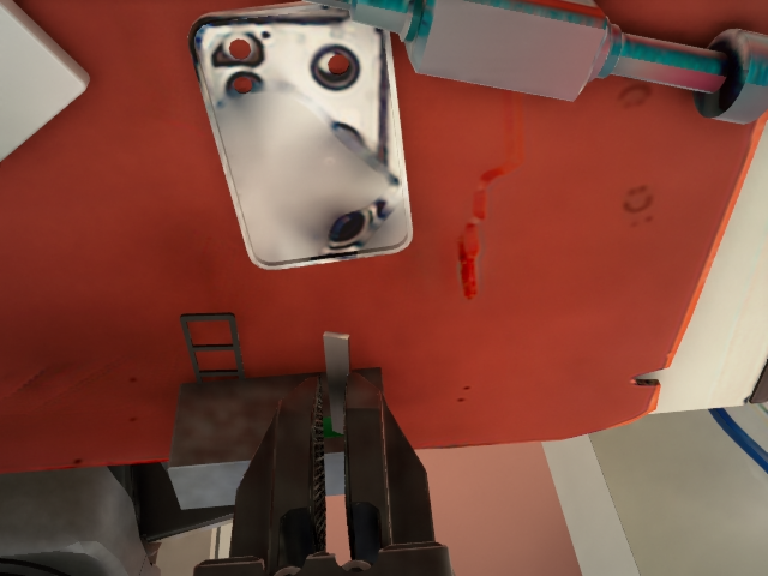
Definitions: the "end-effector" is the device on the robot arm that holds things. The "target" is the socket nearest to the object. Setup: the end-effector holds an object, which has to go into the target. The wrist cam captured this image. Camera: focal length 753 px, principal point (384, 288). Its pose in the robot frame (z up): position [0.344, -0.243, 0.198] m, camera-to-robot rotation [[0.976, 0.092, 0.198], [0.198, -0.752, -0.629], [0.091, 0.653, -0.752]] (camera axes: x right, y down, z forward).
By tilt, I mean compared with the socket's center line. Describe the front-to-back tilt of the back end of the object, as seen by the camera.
Leaning away from the camera

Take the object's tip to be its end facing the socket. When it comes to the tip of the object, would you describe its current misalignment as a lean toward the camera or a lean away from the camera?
Toward

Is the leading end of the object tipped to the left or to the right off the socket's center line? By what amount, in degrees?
1 degree left

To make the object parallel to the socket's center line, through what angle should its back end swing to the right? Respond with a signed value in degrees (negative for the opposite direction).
-1

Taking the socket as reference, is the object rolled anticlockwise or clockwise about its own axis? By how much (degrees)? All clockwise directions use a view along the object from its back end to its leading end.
16 degrees clockwise

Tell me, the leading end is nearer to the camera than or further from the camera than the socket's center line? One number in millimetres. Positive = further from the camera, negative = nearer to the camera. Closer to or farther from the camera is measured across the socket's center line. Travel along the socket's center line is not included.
-4.8

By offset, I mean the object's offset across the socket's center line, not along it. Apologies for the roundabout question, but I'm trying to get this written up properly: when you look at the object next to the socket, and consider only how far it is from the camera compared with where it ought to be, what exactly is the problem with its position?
It's too close to the camera

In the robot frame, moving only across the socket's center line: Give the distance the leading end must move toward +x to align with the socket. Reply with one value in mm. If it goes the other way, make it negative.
-4.0

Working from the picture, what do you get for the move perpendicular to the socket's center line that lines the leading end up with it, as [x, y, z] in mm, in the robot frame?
[-4.0, -0.9, -4.7]

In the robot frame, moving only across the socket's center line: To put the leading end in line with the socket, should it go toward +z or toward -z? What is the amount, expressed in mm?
4.7 mm -z

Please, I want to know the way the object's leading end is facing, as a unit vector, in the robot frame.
[0.20, -0.97, 0.16]

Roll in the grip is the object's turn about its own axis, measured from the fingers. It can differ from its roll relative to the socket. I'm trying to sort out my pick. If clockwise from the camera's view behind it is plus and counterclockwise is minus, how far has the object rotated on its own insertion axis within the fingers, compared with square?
15°

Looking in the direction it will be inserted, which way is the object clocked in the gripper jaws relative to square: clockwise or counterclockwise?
Clockwise
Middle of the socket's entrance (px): (328, 427)
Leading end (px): (344, 434)
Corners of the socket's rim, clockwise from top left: (309, 419), (346, 416), (347, 435), (310, 438)
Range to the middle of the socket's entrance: 20.1 cm
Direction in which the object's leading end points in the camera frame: [0.02, 0.85, 0.52]
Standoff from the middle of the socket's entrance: 2.5 mm
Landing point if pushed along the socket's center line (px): (345, 440)
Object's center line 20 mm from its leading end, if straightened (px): (340, 381)
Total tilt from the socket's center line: 9 degrees
